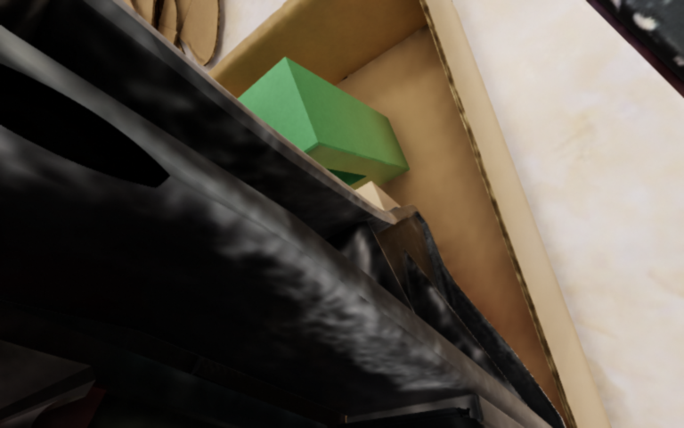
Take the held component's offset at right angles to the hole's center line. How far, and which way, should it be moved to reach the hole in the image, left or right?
13.3 mm left

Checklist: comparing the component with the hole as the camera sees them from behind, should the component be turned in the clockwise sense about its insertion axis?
No

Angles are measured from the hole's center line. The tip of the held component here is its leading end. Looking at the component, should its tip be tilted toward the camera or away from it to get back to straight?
toward

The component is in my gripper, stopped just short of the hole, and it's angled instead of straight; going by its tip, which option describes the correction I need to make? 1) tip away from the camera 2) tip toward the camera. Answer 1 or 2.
2

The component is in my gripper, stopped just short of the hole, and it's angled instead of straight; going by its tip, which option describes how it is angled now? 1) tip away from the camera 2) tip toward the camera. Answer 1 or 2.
1

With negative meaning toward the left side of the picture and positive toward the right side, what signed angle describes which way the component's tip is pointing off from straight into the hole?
+2°

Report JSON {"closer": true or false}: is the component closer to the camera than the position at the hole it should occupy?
{"closer": true}

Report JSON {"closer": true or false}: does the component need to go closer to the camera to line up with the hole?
{"closer": false}
